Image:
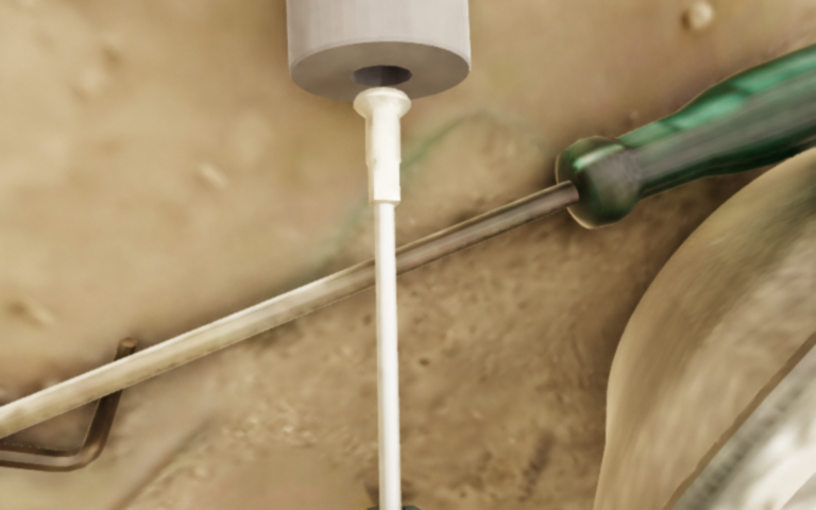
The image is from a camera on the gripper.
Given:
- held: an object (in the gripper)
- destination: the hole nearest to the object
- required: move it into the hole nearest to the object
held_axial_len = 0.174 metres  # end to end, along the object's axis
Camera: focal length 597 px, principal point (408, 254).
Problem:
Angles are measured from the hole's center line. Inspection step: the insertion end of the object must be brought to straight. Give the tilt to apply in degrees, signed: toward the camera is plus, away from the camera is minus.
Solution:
6°
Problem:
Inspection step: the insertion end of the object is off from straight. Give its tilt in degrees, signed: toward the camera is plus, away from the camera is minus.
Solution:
-6°
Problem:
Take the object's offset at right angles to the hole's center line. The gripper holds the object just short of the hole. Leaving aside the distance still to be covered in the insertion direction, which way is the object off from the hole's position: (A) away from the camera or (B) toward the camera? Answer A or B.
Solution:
B
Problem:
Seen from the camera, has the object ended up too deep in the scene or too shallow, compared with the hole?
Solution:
Too shallow
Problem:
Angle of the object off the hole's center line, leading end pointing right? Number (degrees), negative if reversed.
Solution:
1
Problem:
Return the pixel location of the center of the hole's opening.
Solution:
(380, 76)
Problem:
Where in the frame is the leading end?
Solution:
(382, 93)
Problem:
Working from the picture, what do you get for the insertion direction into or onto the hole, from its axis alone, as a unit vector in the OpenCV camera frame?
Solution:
[-0.05, -1.00, 0.04]
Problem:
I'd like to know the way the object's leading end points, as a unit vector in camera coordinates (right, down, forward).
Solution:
[-0.03, -0.99, 0.15]
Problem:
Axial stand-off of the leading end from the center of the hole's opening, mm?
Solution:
4 mm
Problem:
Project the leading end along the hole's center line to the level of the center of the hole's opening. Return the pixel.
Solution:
(380, 67)
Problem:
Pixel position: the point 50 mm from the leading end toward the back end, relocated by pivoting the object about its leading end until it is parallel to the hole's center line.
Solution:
(396, 405)
